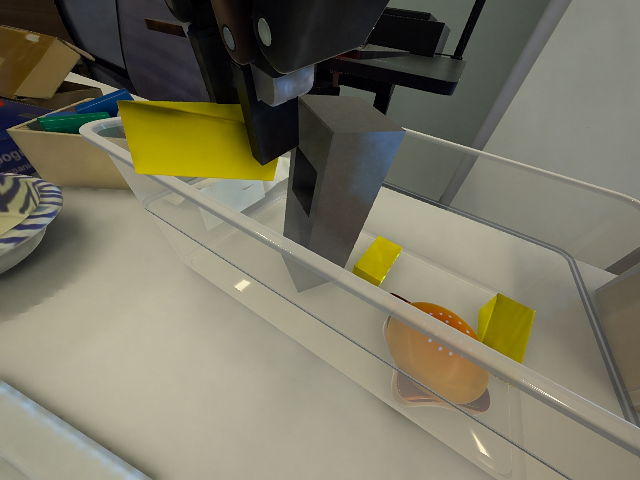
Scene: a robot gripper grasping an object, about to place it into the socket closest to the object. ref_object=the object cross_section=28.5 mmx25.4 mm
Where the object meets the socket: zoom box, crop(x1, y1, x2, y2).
crop(50, 0, 390, 340)
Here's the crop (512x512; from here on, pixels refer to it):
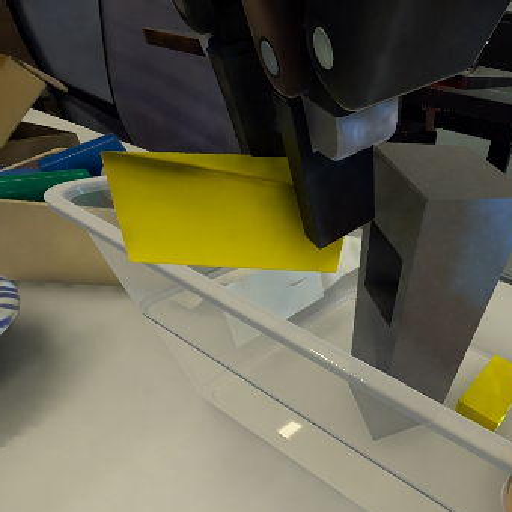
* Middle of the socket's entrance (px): [380, 274]
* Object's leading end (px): [335, 216]
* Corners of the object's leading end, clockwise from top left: [334, 156], [355, 195], [336, 273], [320, 232]
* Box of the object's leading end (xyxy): [320, 156, 355, 273]
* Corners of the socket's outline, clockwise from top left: [371, 217], [403, 260], [389, 328], [364, 285]
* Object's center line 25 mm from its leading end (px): [256, 206]
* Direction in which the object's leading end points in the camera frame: [0.88, -0.07, 0.48]
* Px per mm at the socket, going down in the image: 2.5
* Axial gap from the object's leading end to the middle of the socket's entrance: 18.3 mm
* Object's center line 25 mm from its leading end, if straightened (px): [258, 220]
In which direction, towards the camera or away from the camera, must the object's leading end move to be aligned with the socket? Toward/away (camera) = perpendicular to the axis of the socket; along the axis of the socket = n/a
Away
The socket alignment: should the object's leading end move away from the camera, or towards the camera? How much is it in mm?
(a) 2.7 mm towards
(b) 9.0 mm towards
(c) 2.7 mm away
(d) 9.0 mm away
d
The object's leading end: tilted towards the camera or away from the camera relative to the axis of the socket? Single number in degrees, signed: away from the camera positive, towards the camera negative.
+2
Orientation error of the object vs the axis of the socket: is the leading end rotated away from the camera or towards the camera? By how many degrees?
2° away
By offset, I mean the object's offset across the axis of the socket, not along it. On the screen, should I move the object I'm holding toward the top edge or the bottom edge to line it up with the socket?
bottom
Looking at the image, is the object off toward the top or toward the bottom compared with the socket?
It's off toward the top of the image.
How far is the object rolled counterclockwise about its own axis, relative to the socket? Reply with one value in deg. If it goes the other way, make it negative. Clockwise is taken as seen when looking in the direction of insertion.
-3
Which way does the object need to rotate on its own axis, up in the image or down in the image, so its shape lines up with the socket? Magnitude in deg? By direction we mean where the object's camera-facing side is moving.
3° up
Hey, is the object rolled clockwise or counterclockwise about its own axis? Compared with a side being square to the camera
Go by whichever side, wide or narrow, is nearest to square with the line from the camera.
Clockwise
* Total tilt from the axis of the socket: 9°
